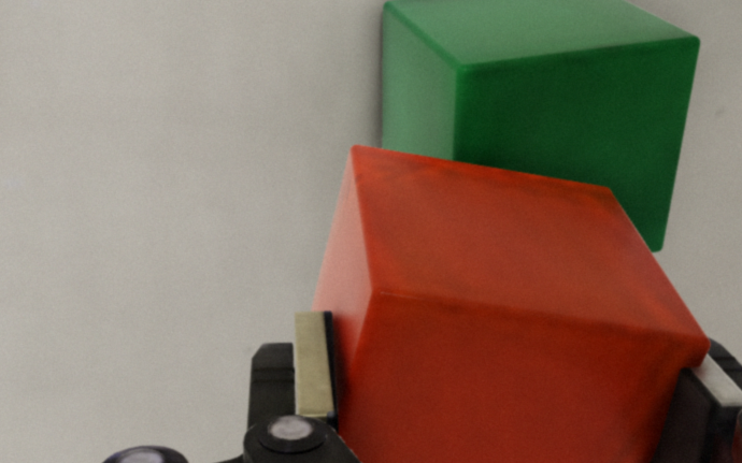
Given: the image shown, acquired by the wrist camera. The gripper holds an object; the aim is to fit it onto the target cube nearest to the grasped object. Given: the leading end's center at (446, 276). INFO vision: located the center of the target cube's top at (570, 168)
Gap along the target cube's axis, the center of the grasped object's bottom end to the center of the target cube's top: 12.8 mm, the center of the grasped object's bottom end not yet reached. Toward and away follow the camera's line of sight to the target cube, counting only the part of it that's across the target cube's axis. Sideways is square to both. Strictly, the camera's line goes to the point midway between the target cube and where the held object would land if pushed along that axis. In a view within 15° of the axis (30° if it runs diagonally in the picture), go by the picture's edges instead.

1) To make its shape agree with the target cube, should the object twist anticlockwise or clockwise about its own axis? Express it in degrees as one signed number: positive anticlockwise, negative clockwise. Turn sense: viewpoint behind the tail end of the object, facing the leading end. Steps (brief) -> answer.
Across its leading end, its midline runs from (322, 256) to (566, 295)
Matched to the target cube, that would run from (320, 281) to (572, 270)
So it's rolled about 13° clockwise
Answer: +13

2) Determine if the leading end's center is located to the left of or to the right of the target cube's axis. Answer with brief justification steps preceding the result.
Leading end at (446, 276), target cube at (570, 168)
Gap along the axis ≈ 12.8 mm
Pushed straight on, it lands at (424, 245)
Its miss has a component of 160.1 px to the left
Scale that way ≈ 4.97 px/mm
Offset = 160.1 / 4.97 = 32.2 mm
Answer: left

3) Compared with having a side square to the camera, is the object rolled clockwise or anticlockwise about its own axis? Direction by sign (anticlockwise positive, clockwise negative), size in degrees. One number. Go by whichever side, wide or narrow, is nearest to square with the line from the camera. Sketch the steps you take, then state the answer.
Across its leading end, its midline runs from (322, 256) to (566, 295)
Square to the camera, that would run from (325, 309) to (572, 241)
So it's rolled about 29° clockwise
Answer: -29

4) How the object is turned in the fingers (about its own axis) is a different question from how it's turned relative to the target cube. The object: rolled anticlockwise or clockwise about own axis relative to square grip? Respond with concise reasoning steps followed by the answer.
Across its leading end, its midline runs from (322, 256) to (566, 295)
Square in the fingers, that would run from (320, 279) to (572, 272)
So it's rolled about 12° clockwise
Answer: clockwise

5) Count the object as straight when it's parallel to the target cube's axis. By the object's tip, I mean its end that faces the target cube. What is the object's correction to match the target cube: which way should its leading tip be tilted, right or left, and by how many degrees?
Left, 9 degrees
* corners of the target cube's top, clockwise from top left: (458, 67), (706, 36), (665, 254), (448, 289)
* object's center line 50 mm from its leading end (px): (495, 449)
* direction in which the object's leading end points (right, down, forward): [0.00, -0.53, 0.85]
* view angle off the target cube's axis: 37°
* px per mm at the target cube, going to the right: 5.1
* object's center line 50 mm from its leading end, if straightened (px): (561, 440)
